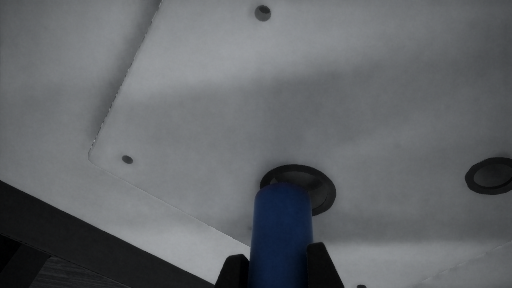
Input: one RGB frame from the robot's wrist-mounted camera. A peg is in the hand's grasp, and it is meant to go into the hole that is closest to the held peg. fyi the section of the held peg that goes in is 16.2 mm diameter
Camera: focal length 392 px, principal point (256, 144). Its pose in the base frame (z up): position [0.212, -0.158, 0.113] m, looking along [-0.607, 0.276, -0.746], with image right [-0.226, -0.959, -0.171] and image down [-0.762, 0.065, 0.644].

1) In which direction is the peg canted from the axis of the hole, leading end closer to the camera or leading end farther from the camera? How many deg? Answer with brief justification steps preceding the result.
If it were straight, the peg would be seen about 49° from end-on
It's seen about 48° from end-on
Its rear end leans 49 - 48 = 1° closer to the camera, so its leading end points farther from the camera
Answer: 1° farther
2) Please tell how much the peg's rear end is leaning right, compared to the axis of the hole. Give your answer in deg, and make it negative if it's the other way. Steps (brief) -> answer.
Leading end at (282, 200)
20 mm back along its center line: (283, 261)
If it were straight, that would be at (272, 261)
The difference has a component of 10.4 px right
At about 4.07 px/mm, that's 10.4 / 4.07 = 2.6 mm
Its rear end leans asin(2.6 / 20) = 7° that way, so its leading end points left
Answer: 7
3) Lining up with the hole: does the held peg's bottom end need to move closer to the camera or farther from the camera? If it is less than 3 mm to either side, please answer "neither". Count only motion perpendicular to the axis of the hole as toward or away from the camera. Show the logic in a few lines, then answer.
Leading end at (282, 200), hole at (297, 192)
Gap along the axis ≈ 2.1 mm
Pushed straight in, it lands at (283, 195)
Its miss has a component of 4.8 px farther from the camera
Scale that way ≈ 2.35 px/mm
Offset = 4.8 / 2.35 = 2.0 mm
Answer: neither
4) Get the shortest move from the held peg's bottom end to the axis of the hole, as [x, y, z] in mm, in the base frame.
[1.0, -4.3, 0.0]
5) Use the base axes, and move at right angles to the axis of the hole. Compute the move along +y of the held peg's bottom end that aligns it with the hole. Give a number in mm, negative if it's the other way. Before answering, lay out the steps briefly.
Move right ≈ 3.9 mm, along [-0.27, -0.96, 0.00]
Move farther from the camera ≈ -2.1 mm, along [-0.96, 0.27, 0.00]
y: 3.9 × -0.96 + -2.1 × 0.27 = -4.3 mm
Answer: -4.3
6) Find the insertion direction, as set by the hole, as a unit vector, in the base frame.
[0.00, 0.00, -1.00]
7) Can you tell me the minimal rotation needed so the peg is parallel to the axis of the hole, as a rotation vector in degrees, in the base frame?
[-7, 1, 0]
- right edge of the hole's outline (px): (327, 197)
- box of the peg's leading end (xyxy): [254, 180, 310, 218]
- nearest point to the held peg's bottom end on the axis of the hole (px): (296, 198)
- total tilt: 7°
